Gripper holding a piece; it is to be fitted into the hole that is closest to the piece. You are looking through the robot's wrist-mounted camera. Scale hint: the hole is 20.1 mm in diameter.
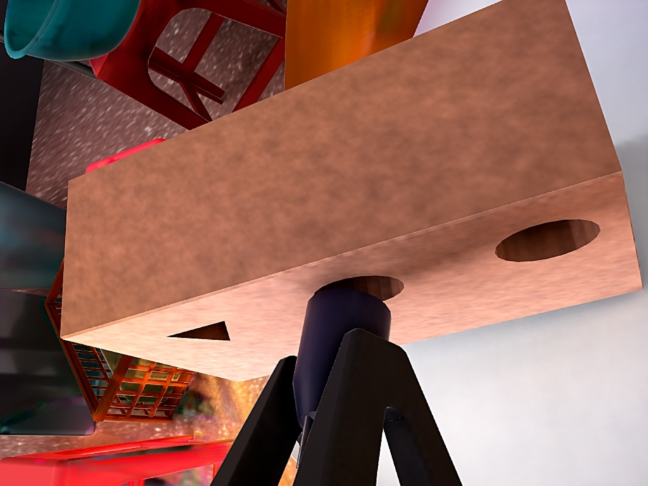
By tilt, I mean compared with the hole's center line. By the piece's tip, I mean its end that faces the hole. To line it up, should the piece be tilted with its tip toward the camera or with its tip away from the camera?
Tilt it 17° with its tip toward the camera.
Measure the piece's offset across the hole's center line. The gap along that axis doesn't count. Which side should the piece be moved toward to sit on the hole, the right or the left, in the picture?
right
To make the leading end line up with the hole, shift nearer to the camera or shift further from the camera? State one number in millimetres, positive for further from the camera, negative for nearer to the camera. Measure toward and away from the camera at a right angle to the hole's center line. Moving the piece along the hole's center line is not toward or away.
2.4
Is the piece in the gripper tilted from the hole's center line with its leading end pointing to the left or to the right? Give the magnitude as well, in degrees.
Right, 13°
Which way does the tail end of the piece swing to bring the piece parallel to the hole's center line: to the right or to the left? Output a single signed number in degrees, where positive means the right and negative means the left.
13
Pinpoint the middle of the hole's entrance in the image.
[358, 292]
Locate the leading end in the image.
[348, 313]
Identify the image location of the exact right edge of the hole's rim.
[404, 286]
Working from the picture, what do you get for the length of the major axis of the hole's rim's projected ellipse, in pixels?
91 px
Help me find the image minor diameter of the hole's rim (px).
30 px
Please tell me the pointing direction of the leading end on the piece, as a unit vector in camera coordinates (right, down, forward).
[0.15, -0.77, 0.63]
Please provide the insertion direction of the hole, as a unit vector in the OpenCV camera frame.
[-0.11, -0.91, 0.40]
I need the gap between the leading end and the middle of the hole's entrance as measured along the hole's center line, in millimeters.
5.2 mm
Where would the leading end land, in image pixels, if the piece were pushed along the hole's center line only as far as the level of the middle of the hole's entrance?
[345, 290]
